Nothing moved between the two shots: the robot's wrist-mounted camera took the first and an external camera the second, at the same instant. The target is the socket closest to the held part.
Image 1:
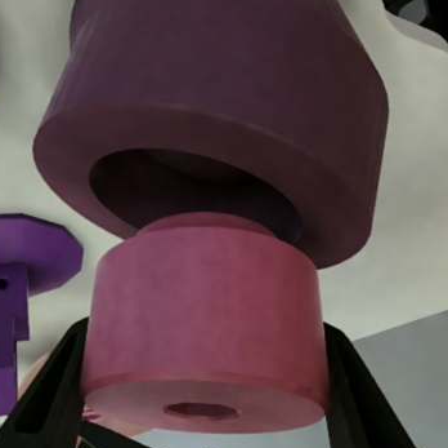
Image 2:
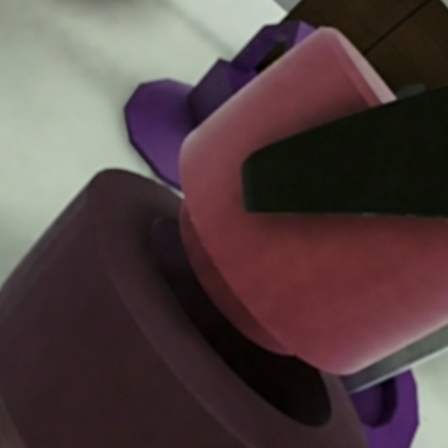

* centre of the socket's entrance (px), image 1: (191, 210)
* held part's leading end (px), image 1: (204, 252)
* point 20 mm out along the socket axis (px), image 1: (176, 261)
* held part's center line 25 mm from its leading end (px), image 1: (203, 317)
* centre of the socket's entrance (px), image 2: (248, 316)
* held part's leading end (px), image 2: (252, 267)
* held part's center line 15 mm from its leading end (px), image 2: (294, 238)
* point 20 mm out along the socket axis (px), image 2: (300, 272)
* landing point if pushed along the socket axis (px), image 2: (222, 293)
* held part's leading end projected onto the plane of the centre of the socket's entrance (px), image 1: (212, 224)
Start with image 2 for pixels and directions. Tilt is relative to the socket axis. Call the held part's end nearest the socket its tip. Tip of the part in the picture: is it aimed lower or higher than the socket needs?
higher
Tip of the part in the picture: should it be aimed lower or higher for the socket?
lower
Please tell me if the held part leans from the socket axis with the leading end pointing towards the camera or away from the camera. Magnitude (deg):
15° away
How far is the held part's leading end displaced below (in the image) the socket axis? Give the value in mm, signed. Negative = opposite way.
-10
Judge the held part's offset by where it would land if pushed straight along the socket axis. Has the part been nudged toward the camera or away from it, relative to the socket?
Toward it
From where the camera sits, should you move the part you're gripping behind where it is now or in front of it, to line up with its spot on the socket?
Behind
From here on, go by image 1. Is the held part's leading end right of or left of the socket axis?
right
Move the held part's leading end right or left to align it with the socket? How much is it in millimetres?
9 mm left
